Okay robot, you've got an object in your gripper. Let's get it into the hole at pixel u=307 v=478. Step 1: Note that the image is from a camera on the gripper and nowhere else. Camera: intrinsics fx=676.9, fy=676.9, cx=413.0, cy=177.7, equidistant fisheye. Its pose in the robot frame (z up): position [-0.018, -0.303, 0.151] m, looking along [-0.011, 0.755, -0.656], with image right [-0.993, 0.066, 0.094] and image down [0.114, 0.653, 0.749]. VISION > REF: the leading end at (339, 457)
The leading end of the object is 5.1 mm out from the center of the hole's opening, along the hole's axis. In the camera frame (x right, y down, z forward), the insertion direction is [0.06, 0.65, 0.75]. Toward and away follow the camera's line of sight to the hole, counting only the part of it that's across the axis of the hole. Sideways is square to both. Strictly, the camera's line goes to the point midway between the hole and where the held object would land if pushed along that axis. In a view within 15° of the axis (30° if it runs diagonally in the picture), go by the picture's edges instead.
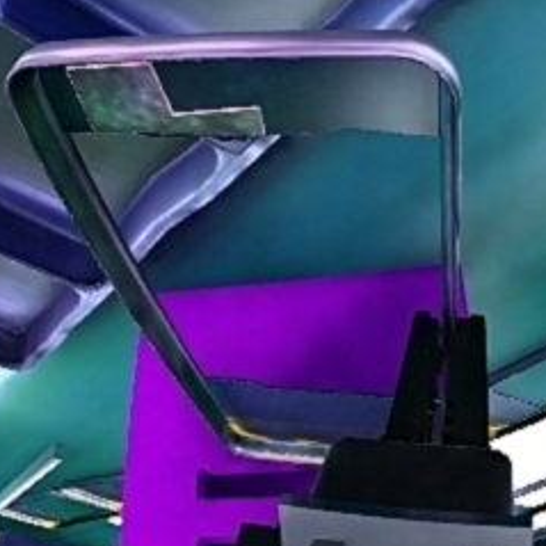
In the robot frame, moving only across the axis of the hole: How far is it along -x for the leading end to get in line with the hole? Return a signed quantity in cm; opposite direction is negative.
-1.22
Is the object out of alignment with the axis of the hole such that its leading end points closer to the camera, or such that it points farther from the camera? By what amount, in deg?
1.8° closer
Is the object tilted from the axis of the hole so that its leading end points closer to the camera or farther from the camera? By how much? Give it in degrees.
1.8° closer
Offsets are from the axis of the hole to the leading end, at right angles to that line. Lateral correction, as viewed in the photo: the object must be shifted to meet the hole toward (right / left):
Left
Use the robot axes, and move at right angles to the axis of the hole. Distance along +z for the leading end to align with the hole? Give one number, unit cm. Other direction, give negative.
0.53
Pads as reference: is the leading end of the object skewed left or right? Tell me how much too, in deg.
0.2° right
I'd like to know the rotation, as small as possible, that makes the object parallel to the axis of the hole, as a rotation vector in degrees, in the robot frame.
[-3, 0, 1]
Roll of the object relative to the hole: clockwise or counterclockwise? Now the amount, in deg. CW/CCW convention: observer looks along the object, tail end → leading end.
9.6° clockwise
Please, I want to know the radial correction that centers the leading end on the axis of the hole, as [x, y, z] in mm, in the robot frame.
[12.2, -0.1, 5.3]
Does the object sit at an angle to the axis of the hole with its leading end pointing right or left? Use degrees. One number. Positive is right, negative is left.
-2.5
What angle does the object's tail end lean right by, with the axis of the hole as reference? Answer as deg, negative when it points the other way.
2.5
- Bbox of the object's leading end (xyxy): [244, 439, 439, 473]
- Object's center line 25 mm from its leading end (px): (328, 429)
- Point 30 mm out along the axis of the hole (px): (288, 452)
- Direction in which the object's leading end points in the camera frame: [0.04, 0.69, 0.72]
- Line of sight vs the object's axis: 21.8°
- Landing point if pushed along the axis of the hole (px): (341, 461)
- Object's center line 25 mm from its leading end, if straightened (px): (326, 433)
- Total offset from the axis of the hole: 1.33 cm
